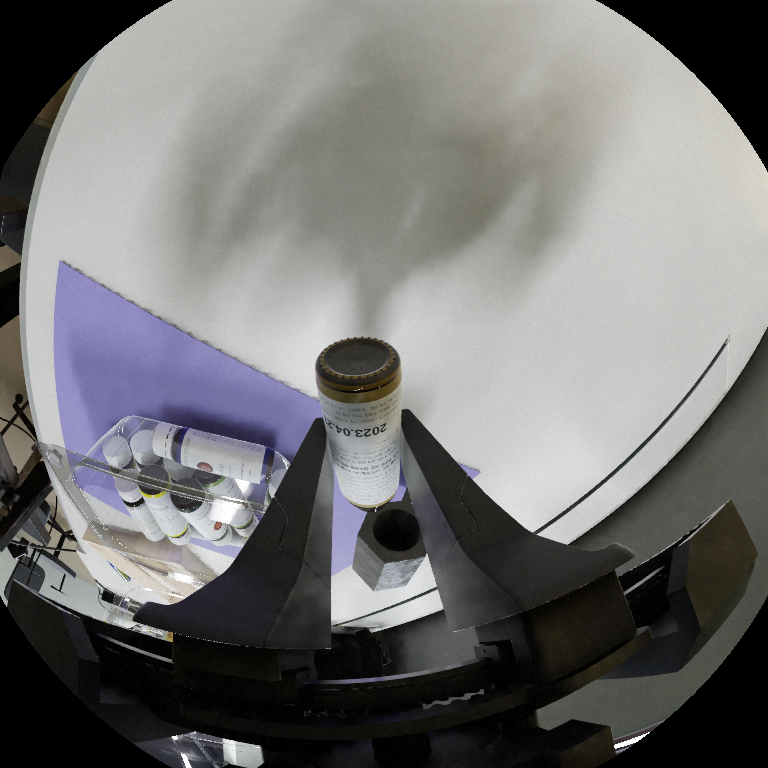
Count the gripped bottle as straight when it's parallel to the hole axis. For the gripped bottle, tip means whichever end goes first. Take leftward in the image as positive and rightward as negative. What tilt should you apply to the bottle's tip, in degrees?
8°
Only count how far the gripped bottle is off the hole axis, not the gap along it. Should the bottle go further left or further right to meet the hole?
right
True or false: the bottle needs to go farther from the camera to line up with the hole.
True
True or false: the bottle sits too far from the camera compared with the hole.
False
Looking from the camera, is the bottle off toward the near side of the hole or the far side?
Near side
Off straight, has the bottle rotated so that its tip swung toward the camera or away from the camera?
Away from the camera
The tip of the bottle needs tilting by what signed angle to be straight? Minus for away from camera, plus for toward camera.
+7°
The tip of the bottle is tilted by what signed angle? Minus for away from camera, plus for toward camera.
-7°
